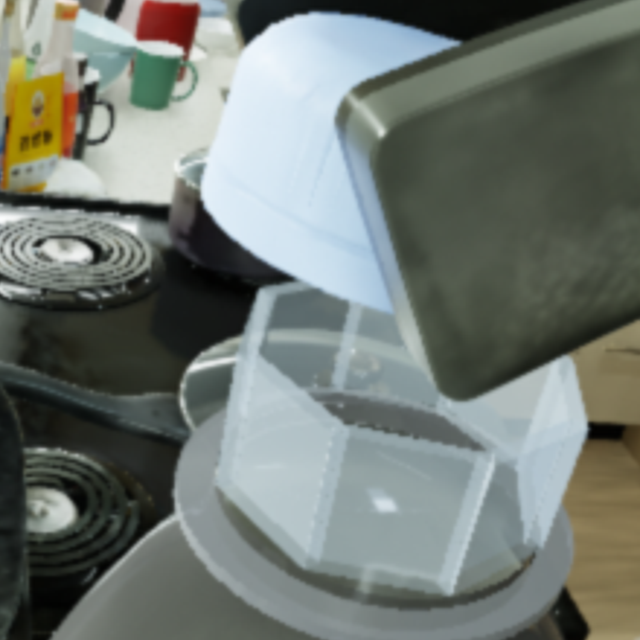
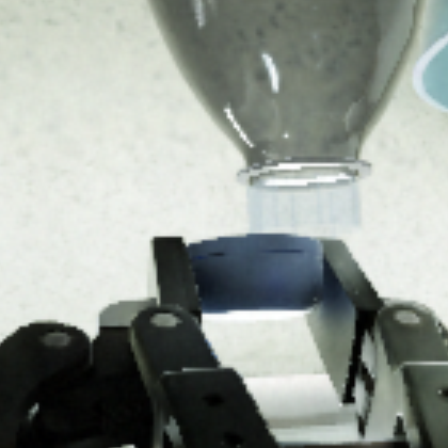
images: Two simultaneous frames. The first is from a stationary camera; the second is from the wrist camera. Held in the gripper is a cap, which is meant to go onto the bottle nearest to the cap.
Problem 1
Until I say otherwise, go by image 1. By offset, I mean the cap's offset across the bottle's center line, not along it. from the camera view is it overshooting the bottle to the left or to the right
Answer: to the left
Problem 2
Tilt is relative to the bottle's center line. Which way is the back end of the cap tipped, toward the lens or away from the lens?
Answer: Away from the lens
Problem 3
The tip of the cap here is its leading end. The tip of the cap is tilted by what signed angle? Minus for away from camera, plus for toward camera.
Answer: +2°
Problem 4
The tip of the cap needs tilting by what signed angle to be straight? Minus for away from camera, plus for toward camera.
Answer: -2°
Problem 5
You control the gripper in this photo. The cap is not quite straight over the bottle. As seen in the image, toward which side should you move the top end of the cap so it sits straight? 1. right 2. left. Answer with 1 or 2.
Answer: 2
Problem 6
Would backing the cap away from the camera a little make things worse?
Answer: Yes
